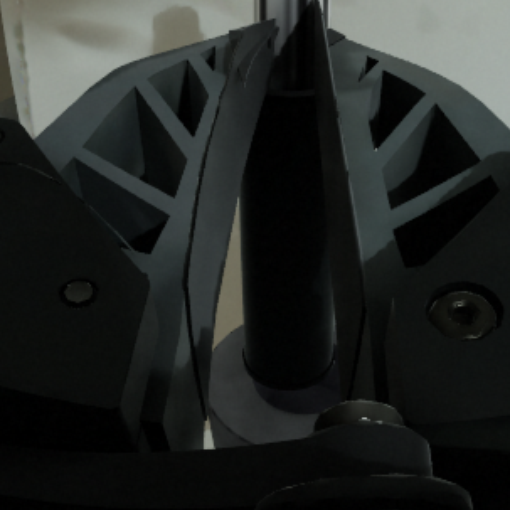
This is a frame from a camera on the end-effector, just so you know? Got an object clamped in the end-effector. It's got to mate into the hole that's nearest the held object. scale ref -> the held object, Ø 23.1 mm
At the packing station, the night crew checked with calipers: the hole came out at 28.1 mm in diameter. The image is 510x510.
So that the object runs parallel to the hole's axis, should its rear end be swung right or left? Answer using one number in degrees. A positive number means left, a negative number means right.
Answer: 1
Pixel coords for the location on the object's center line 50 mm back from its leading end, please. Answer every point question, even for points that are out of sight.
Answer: (290, 206)
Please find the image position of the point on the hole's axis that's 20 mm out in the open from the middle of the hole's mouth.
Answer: (305, 327)
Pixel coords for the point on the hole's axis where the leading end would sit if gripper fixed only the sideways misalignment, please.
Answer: (305, 351)
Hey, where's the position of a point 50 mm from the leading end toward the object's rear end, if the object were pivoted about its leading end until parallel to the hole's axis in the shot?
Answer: (284, 211)
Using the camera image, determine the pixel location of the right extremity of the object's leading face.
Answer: (334, 358)
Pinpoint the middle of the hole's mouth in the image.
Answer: (305, 374)
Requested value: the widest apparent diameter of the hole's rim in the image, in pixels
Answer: 106 px
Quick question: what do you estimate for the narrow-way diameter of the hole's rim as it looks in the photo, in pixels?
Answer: 76 px
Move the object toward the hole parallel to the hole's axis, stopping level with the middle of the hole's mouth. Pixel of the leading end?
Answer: (289, 381)
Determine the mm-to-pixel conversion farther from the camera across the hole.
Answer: 2.7
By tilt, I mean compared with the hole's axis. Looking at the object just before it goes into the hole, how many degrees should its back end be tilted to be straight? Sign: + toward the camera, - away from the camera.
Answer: +2°
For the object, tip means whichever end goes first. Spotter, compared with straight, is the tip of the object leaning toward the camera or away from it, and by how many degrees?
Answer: Toward the camera, 2°
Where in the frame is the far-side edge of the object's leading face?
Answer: (288, 329)
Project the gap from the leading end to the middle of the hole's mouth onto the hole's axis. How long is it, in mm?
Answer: 10 mm
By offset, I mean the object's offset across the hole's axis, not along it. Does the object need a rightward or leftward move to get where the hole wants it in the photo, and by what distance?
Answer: Rightward, 4 mm
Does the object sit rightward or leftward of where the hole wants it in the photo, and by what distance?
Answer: Leftward, 4 mm
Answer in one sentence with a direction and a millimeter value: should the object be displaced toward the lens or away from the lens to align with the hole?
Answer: It should be displaced 3 mm away from the lens.
